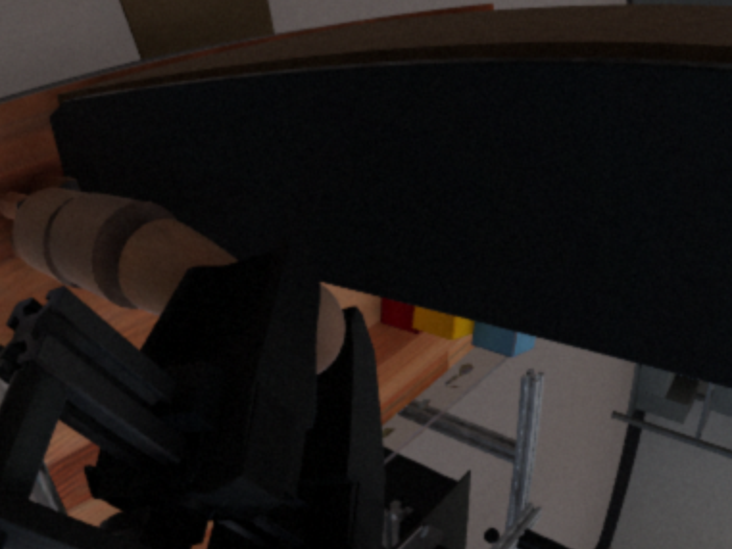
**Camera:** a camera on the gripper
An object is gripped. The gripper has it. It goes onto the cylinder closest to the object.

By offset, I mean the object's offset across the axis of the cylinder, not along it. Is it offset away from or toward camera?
Away

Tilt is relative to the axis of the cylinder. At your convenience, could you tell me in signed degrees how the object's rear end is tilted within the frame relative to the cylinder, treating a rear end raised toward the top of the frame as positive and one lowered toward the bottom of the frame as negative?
-4°

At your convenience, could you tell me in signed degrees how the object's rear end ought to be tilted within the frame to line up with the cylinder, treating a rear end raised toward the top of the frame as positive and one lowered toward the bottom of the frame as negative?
+4°

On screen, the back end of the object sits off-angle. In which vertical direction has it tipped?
Down
